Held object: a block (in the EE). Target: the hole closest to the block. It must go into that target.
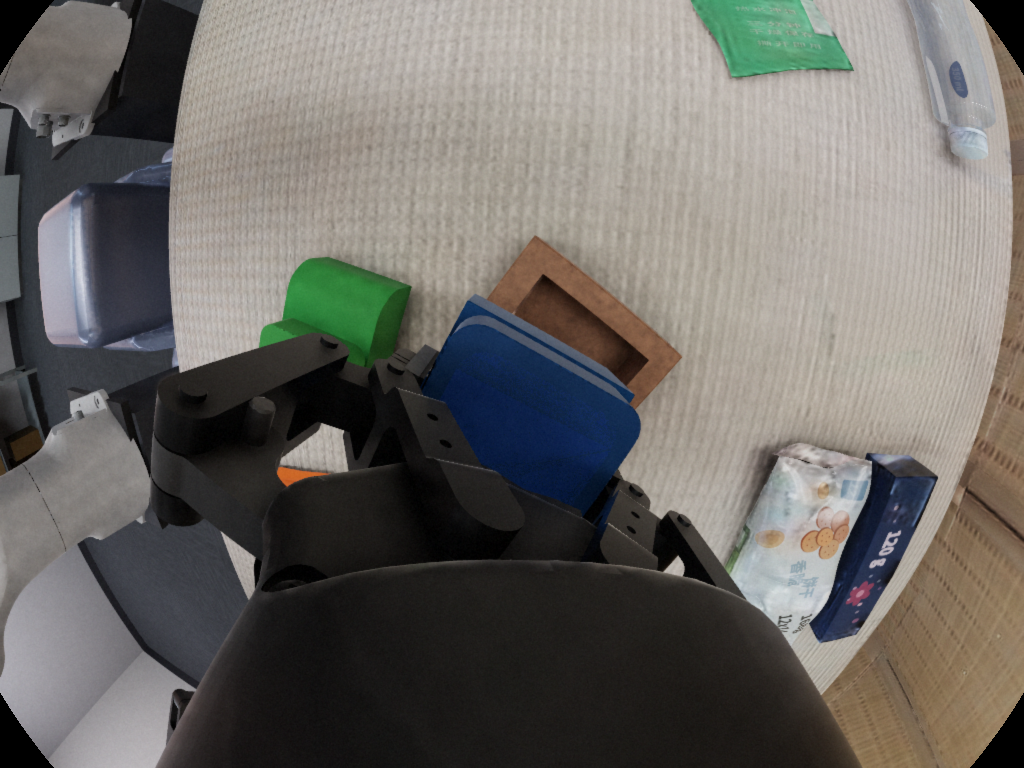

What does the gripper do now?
Swing the block's tail end 9° to the left and 5° further from the camera, pivoting on its leading end. Turn it 8° clockwise, as seen from its tail end. Move the block 16.5 mm to the right and 9.6 mm nearer to the camera. Then guide it straight in.
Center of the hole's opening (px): (554, 368)
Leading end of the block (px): (505, 396)
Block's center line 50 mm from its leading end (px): (507, 447)
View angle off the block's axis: 18°
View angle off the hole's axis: 16°
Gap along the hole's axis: 32.0 mm
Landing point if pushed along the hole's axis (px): (516, 375)
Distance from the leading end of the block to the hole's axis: 19.1 mm
